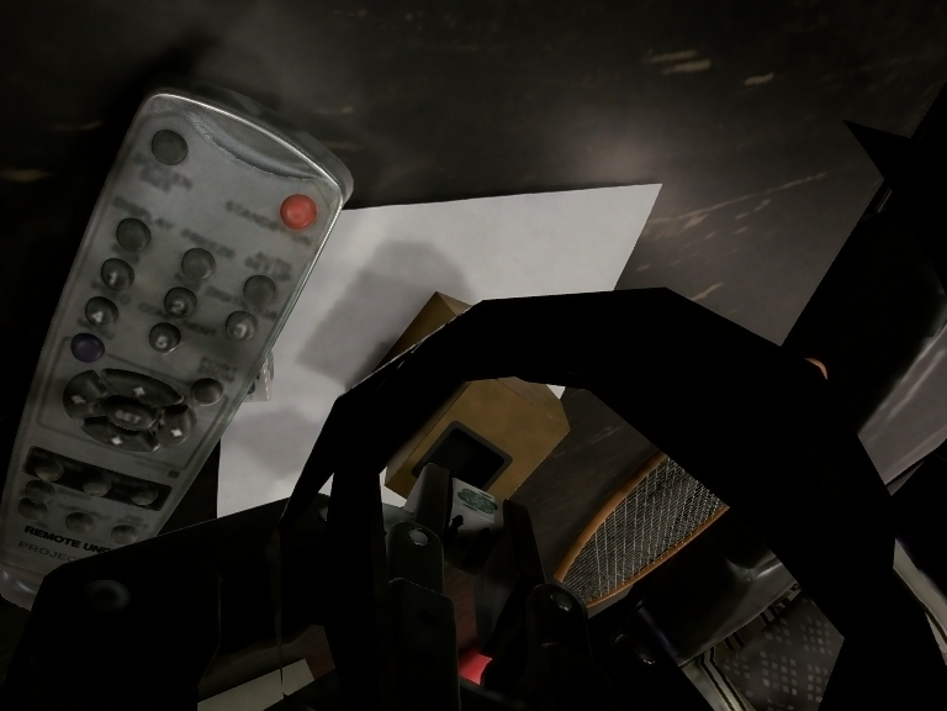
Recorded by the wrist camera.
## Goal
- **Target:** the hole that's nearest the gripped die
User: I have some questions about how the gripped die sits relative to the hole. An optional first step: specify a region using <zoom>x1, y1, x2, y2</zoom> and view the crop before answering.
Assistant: <zoom>320, 320, 570, 570</zoom>
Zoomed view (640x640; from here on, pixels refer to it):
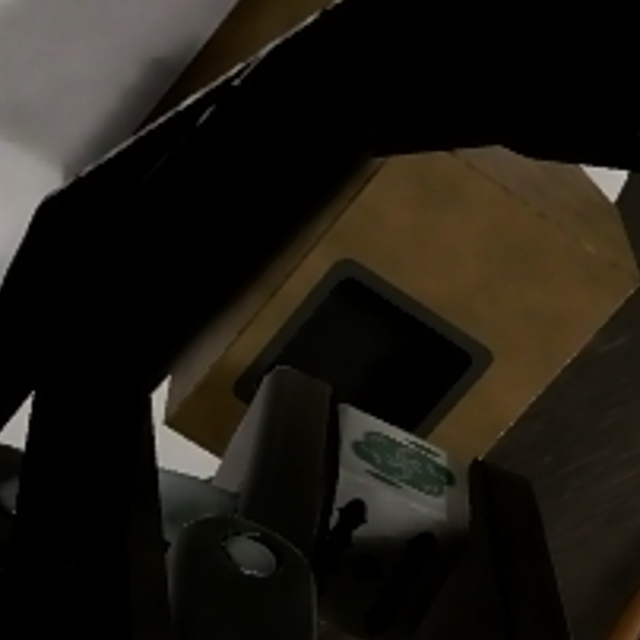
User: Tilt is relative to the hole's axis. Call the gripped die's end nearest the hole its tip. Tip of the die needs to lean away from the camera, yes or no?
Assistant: No
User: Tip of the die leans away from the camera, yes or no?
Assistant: Yes
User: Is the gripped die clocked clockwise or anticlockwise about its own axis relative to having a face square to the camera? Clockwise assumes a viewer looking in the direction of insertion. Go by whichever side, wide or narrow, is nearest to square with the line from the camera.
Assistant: clockwise
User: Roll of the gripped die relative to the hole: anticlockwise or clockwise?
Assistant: anticlockwise
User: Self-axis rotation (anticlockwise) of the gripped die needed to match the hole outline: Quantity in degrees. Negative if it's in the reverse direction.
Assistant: -9
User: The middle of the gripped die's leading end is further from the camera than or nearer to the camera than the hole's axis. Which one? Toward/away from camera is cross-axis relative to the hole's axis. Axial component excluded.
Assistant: nearer
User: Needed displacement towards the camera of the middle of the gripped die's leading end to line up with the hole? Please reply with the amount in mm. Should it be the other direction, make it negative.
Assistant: -1.6
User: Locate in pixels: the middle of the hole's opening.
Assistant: [363, 373]
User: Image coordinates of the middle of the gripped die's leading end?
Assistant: [369, 488]
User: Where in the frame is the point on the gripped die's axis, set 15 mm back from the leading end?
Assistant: [369, 561]
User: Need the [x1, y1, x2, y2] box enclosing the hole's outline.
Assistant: [248, 272, 477, 470]
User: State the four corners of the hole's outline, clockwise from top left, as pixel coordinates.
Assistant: [346, 272], [477, 359], [378, 470], [248, 388]
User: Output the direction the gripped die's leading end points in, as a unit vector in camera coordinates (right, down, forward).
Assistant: [-0.01, -0.27, 0.96]
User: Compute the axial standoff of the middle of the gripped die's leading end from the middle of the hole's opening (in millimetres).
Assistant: 25.9 mm
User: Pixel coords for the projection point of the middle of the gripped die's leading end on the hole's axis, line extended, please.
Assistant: [367, 500]
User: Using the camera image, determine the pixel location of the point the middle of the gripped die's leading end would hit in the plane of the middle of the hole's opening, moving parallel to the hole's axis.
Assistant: [364, 362]
